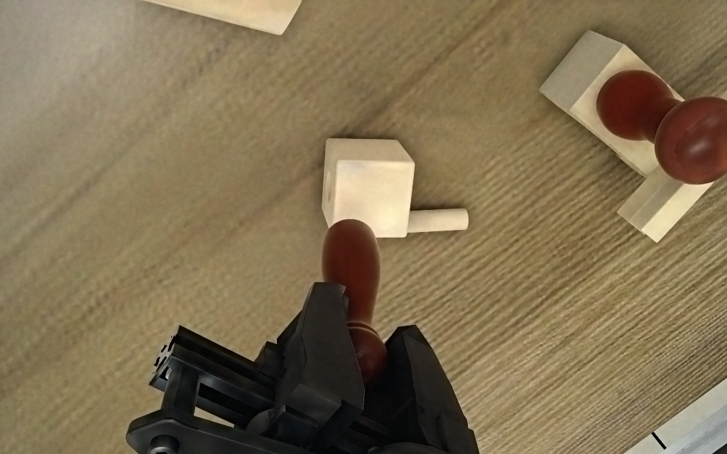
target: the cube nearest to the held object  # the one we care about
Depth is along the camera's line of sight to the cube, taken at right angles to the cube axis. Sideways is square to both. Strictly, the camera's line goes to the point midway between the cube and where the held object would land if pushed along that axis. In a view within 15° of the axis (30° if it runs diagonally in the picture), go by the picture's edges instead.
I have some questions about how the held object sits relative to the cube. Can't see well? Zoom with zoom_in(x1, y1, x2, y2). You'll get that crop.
zoom_in(190, 80, 450, 340)
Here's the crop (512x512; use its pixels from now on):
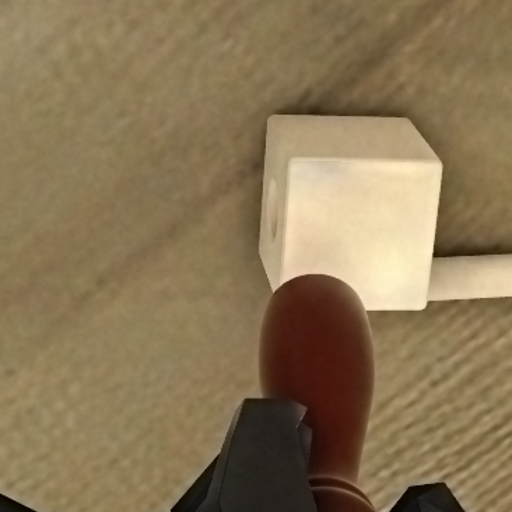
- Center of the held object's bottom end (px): (314,315)
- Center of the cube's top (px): (361,239)
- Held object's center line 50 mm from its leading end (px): (320,492)
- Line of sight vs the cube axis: 26 deg
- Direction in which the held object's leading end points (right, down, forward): [-0.03, -0.48, 0.87]
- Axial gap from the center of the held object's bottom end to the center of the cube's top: 22.3 mm
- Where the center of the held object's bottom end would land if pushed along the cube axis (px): (294,263)
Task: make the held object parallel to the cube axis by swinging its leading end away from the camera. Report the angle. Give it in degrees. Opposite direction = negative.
0
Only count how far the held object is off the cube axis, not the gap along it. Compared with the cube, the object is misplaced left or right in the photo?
Left
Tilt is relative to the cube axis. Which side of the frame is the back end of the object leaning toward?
Left
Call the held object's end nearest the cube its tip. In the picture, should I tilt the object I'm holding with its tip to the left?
Yes
